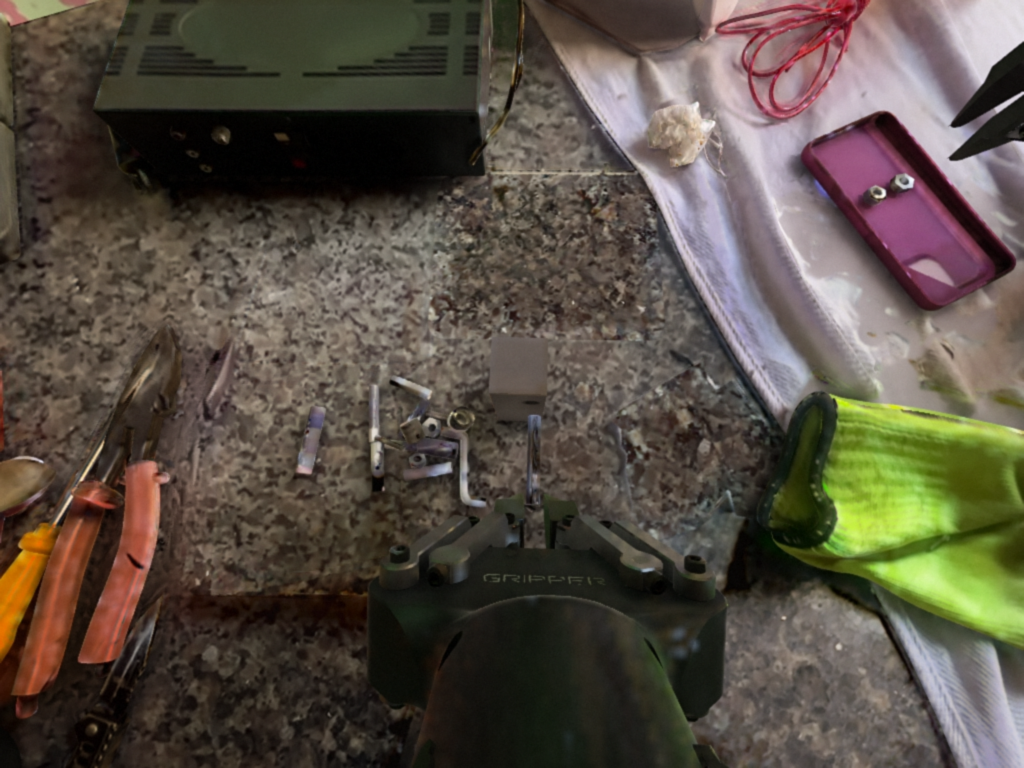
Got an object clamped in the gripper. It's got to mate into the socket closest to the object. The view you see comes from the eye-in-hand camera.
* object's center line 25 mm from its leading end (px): (533, 462)

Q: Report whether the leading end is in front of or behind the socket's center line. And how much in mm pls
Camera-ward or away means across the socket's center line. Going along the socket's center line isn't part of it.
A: Unclear from this view: probably between 9 mm in front and 2 mm behind. I'd look again from closer, or from another side.
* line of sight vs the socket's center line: 77°
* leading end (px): (534, 416)
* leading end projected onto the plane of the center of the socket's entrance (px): (534, 402)
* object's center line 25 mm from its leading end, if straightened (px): (533, 462)
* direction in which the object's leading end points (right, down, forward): [0.03, -0.97, 0.26]
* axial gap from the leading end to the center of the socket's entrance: 8 mm
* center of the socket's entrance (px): (531, 402)
